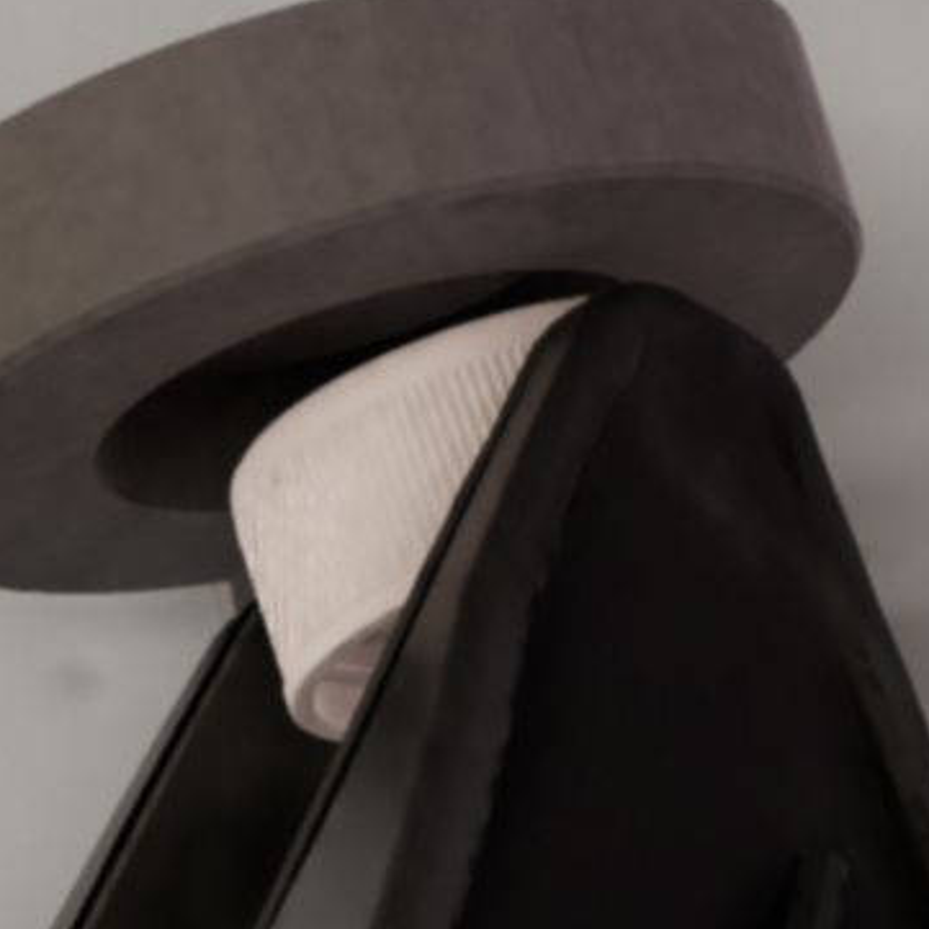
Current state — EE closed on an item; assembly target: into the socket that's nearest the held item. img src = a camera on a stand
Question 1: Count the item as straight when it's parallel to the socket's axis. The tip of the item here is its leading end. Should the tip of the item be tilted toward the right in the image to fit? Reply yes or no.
yes
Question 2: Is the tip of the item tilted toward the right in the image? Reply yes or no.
no
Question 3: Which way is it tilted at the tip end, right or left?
left
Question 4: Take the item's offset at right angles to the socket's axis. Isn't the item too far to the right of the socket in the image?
Yes
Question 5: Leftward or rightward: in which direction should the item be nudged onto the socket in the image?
Leftward
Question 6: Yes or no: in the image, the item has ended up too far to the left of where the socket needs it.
No
